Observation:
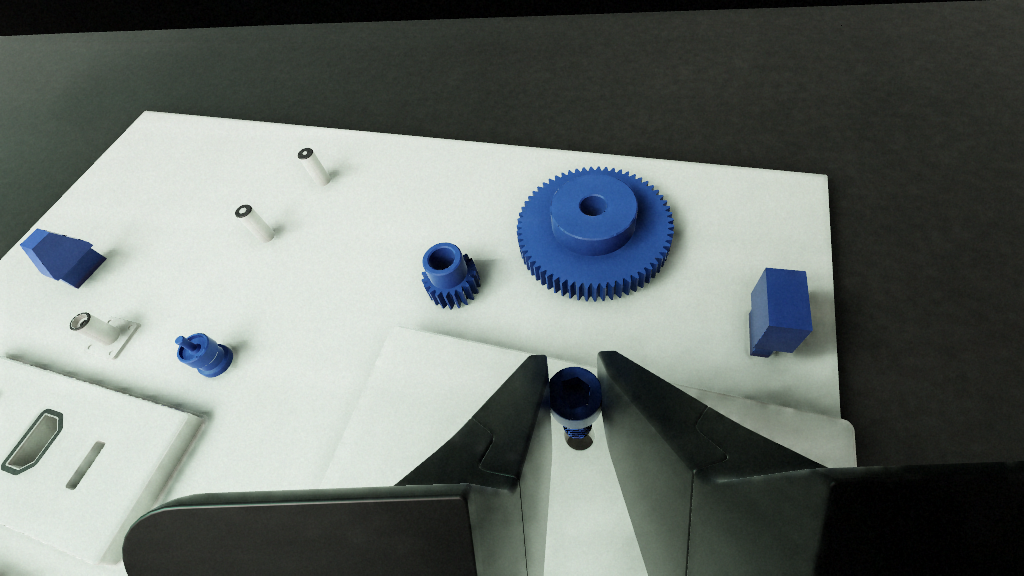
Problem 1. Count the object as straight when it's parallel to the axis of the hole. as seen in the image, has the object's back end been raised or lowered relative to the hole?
it's been lowered.

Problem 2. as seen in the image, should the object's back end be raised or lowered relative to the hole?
it should be raised.

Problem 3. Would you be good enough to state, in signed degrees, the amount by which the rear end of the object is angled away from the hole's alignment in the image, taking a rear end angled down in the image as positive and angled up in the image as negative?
+1.6°

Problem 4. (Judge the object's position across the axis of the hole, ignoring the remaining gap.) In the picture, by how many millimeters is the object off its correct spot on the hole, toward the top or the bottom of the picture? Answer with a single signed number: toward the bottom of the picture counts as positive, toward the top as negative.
+1.7 mm

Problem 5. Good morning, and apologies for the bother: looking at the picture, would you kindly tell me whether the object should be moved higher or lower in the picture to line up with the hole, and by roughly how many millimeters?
Higher, by 1.7 mm

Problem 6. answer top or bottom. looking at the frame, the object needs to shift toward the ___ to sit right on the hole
top
